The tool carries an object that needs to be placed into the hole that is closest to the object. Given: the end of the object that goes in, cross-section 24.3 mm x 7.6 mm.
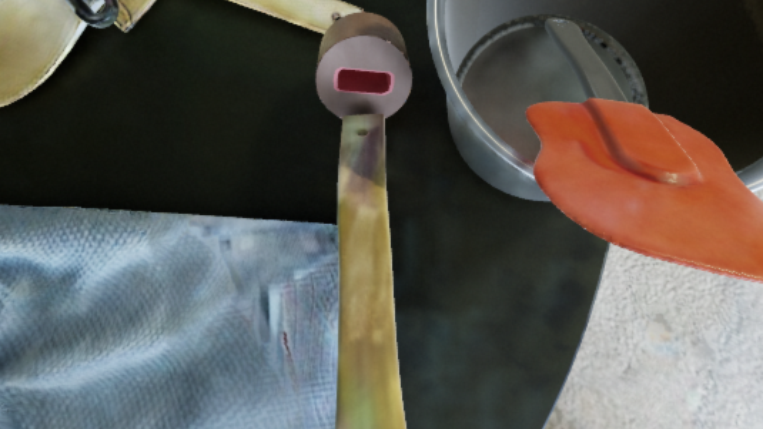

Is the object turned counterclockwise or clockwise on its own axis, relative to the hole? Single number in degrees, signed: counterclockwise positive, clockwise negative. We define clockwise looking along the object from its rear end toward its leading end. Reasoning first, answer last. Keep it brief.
Across its leading end, its midline runs from (342, 119) to (384, 116)
Matched to the hole, that would run from (342, 116) to (384, 120)
So it's rolled about 10° counterclockwise
Answer: 10
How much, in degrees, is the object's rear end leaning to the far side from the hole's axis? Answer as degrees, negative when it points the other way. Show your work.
If it were straight, the object would be seen about 30° from end-on
It's seen about 29° from end-on
Its rear end leans 30 - 29 = 1° to the near side, so its leading end points to the far side
Answer: -1
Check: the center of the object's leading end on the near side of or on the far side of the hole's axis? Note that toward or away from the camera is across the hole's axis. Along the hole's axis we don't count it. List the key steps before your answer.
Leading end at (363, 118), hole at (363, 81)
Gap along the axis ≈ 5.2 mm
Pushed straight in, it lands at (363, 113)
Its miss has a component of 32.0 px to the far side
Scale that way ≈ 1.59 px/mm
Offset = 32.0 / 1.59 = 20.1 mm
Answer: far side
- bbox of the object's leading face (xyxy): [342, 112, 384, 124]
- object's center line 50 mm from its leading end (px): (364, 170)
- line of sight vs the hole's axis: 25 degrees
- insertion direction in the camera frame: [-0.04, -0.52, 0.86]
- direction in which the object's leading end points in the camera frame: [-0.03, -0.51, 0.86]
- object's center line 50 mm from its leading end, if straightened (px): (365, 170)
